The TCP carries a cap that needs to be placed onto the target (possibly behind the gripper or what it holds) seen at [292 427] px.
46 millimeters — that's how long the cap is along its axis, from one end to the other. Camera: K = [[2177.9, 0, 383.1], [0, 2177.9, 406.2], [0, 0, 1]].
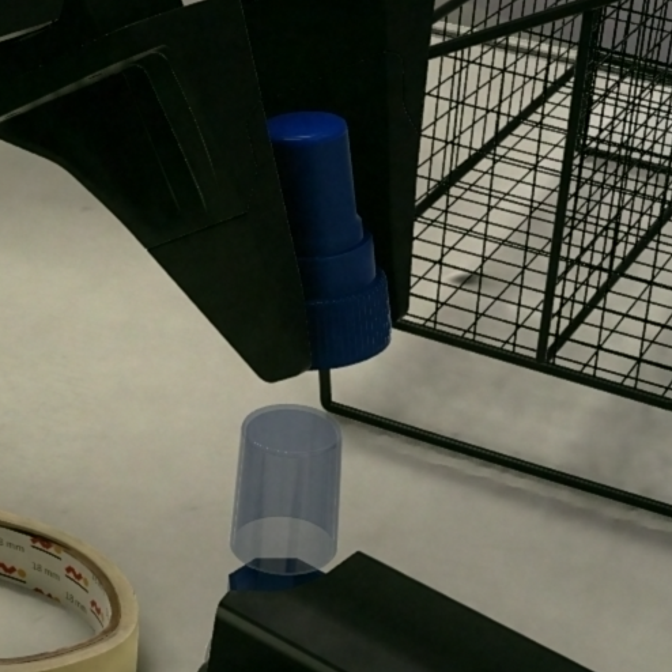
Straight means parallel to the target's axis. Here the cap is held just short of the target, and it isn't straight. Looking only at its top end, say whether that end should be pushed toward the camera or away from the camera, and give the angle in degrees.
Toward the camera, 6°

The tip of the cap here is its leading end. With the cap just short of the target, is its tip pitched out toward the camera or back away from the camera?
Out toward the camera

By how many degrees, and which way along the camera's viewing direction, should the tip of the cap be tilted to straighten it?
6° away from the camera

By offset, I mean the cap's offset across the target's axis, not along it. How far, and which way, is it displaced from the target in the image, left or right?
4 mm right

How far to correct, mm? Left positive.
4 mm

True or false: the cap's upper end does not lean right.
true
